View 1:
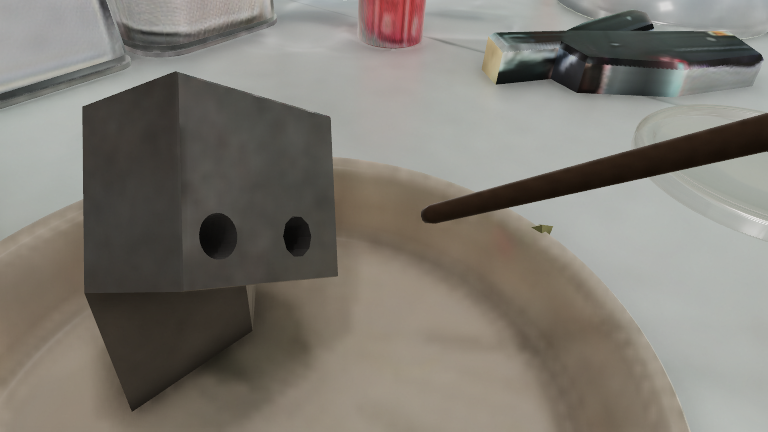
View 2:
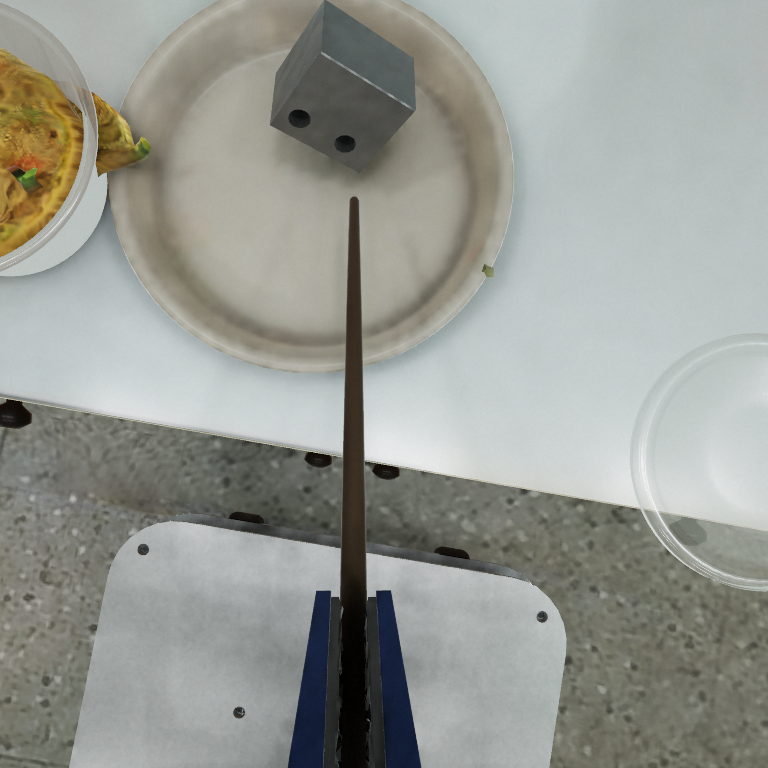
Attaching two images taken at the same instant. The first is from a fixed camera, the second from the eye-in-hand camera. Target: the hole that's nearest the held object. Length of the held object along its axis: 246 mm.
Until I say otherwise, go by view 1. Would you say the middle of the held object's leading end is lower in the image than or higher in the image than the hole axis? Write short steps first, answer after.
Leading end at (425,216), hole at (297,236)
Gap along the axis ≈ 32.5 mm
Pushed straight in, it lands at (308,227)
Its miss has a component of 7.8 px toward the top of the picture
Scale that way ≈ 4.15 px/mm
Offset = 7.8 / 4.15 = 1.9 mm
Answer: higher
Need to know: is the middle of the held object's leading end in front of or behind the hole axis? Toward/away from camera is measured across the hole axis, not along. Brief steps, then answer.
View 1: leading end at (425,216), hole at (297,236)
View 2: leading end at (354,198), hole at (345,144)
Let g be the gap along the axis, d the offset away from view 1's camera, and s the offset downward in view 1
s ≈ -1.9 mm
In view 1 it looks 26.7 mm out along the axis: 0.73 g + 0.68 d + 0.01 s = 26.7
In view 2 it looks 4.7 mm across the axis (right is positive): 0.89 d - 0.46 s = 4.7
Solving: g = 32.6 mm, d = 4.3 mm
Answer: behind
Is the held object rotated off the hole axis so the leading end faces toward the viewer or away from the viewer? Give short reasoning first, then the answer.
If it were straight, the held object would be seen about 61° from end-on
It's seen about 58° from end-on
Its back end leans 61 - 58 = 3° toward the viewer, so its leading end points away from the viewer
Answer: away
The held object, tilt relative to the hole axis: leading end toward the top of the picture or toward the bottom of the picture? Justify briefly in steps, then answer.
Leading end at (425,216)
50 mm back along its center line: (690,150)
If it were straight, that would be at (698,189)
The difference has a component of 38.4 px toward the top of the picture
At about 6.34 px/mm, that's 38.4 / 6.34 = 6.1 mm
Its back end leans asin(6.1 / 50) = 7° that way, so its leading end points toward the bottom of the picture
Answer: down
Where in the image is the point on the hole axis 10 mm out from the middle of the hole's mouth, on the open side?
(330,233)
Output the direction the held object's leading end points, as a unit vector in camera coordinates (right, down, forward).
[-0.78, 0.20, 0.59]
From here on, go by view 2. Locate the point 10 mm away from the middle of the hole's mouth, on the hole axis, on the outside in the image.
(344,159)
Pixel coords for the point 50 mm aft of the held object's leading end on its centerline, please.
(354,282)
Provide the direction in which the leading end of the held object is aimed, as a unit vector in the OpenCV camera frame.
[-0.02, -0.79, 0.61]
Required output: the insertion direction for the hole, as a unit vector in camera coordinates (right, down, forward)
[0.00, -0.86, 0.51]
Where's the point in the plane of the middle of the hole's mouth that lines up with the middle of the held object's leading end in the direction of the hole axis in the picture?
(355,145)
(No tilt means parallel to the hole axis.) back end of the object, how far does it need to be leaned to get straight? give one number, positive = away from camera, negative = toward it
+8°
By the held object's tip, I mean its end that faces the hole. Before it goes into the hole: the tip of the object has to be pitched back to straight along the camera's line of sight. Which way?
Toward the lens
